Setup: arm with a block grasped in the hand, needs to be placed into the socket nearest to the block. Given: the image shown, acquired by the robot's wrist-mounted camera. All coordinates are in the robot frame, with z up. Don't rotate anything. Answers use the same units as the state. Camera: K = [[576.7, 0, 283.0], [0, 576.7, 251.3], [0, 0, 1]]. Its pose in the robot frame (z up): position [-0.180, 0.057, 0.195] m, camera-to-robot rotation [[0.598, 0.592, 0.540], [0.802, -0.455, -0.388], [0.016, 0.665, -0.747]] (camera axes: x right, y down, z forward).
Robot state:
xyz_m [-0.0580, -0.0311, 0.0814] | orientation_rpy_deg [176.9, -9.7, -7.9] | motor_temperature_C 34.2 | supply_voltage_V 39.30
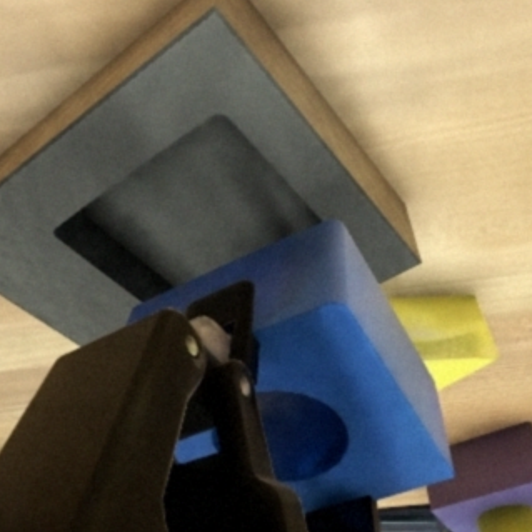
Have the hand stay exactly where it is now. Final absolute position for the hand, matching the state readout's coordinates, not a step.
[-0.0580, -0.0311, 0.0814]

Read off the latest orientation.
[176.9, -9.7, -7.9]
